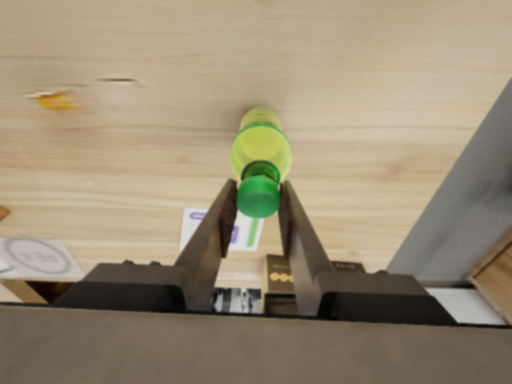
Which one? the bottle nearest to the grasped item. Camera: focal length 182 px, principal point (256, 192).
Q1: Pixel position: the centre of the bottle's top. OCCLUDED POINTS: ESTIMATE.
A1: (260, 187)
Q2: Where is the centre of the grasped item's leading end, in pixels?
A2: (258, 190)
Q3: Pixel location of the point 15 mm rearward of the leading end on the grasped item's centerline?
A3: (257, 206)
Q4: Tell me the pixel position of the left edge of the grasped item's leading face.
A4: (238, 190)
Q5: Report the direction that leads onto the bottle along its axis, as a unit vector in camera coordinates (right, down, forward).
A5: [0.02, -0.53, 0.85]
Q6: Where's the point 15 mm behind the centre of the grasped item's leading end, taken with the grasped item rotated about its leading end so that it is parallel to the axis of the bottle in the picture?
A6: (258, 202)
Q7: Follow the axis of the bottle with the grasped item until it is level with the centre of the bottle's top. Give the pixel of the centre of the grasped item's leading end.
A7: (258, 186)
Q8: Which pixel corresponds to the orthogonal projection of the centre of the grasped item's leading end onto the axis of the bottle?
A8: (260, 190)
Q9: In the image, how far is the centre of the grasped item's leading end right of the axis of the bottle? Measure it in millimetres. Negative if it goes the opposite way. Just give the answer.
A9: -2
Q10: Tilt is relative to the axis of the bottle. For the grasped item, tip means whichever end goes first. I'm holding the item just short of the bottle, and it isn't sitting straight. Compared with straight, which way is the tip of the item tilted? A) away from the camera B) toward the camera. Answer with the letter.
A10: B
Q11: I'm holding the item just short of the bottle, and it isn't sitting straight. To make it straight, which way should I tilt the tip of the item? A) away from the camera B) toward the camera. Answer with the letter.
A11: A
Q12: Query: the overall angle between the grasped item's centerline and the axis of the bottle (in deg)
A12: 13.4°
